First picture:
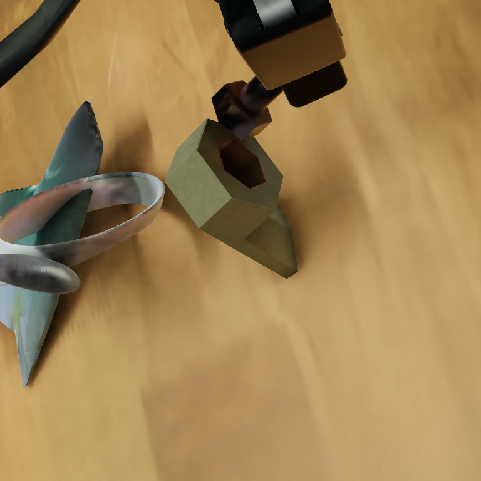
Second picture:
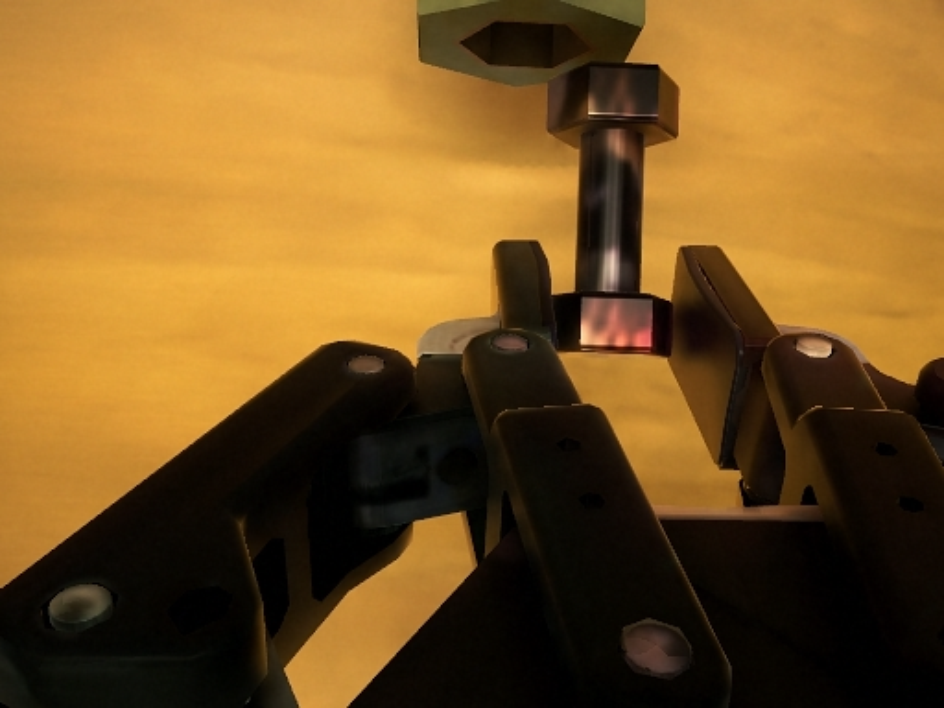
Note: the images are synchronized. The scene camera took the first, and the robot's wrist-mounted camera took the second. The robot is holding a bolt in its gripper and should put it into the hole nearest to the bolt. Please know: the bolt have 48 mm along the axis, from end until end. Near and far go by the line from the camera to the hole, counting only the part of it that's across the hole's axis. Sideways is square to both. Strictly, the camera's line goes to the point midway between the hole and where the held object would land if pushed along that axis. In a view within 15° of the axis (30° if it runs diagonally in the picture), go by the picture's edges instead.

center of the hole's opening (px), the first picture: (241, 163)
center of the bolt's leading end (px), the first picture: (232, 118)
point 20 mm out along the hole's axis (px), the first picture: (275, 131)
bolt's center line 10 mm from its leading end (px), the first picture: (249, 102)
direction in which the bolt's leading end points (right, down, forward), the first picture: [-0.63, 0.54, 0.55]
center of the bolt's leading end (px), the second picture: (614, 77)
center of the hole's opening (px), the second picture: (525, 46)
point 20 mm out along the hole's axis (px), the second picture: (521, 156)
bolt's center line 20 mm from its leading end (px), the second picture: (610, 192)
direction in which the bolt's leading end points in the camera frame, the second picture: [0.04, -1.00, 0.05]
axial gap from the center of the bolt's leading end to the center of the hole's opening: 6.7 mm
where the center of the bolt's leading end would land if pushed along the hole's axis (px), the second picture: (615, 39)
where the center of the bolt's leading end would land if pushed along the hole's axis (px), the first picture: (221, 129)
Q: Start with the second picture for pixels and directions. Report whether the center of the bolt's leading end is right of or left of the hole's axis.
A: right
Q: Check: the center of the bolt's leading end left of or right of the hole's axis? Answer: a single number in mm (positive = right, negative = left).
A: 15.7
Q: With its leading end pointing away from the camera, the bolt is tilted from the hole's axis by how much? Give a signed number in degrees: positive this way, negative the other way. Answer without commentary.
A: -1.5
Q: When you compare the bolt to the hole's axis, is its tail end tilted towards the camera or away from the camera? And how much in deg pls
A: 1.5° away
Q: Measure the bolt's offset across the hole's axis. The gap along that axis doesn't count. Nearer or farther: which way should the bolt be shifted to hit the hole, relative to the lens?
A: Farther
